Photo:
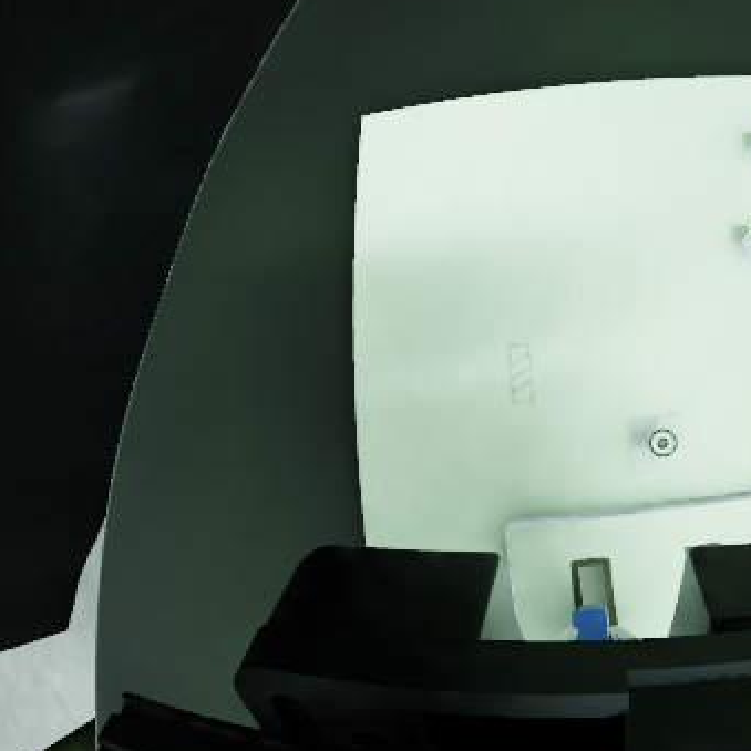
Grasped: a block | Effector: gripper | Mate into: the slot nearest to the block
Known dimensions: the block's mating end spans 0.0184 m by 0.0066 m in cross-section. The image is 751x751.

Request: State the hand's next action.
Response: Twist the block 3° clockwise, as seen from its rear end. Move the block 10 mm toward the top of the picture. Then push it straight in.

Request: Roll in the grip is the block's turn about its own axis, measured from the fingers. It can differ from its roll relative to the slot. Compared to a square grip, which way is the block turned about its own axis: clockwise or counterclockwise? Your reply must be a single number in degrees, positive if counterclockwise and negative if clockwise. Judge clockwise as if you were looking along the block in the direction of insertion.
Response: +7

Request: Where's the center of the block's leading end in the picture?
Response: x=594, y=633

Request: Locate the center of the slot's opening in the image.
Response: x=593, y=596

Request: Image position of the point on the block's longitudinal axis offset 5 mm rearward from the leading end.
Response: x=594, y=638

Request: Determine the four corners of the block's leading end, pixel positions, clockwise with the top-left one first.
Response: x=578, y=606, x=600, y=603, x=609, y=659, x=588, y=662

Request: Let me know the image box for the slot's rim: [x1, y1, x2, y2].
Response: [578, 565, 609, 627]

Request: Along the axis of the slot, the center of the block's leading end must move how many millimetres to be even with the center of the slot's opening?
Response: Unclear from nearly end-on: about 0 to 13 mm. A look from the side would help.

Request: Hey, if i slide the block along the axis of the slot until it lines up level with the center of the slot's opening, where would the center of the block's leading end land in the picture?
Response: x=594, y=627

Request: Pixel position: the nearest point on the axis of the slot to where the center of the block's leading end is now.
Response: x=593, y=601

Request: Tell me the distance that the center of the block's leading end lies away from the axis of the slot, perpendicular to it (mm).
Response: 10
